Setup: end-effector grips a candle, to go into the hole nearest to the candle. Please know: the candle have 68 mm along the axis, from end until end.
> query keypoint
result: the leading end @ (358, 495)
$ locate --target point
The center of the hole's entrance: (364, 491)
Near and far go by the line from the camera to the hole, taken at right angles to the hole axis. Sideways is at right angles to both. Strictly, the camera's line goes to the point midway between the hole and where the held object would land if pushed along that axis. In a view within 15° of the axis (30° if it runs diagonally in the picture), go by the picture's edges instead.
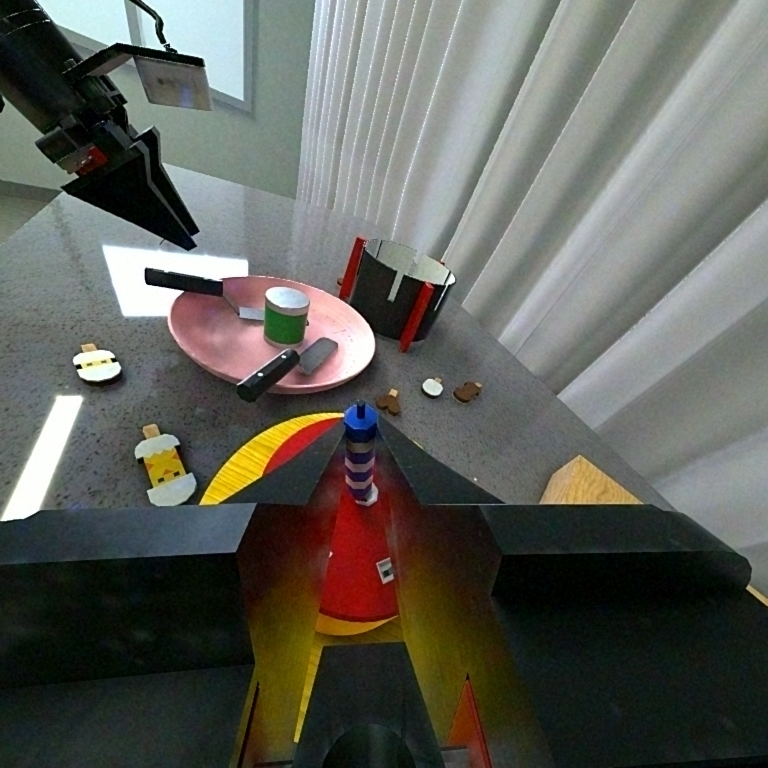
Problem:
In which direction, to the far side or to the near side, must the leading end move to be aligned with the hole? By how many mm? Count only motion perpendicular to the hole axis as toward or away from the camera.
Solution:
Far side, 4.6 mm
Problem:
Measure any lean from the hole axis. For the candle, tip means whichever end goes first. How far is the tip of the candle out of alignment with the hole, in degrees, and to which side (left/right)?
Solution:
13 degrees, right
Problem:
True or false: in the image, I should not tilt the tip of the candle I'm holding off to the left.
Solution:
False
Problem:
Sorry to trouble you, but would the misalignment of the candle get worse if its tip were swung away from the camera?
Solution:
Yes
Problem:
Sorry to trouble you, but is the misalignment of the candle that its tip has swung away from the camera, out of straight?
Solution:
Yes
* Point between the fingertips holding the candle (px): (361, 431)
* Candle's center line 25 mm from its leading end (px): (359, 469)
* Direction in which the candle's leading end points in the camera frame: [-0.07, 0.74, 0.67]
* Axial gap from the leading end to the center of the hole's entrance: 1.7 mm
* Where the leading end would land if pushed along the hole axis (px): (357, 497)
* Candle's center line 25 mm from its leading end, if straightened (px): (373, 470)
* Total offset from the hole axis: 4.9 mm
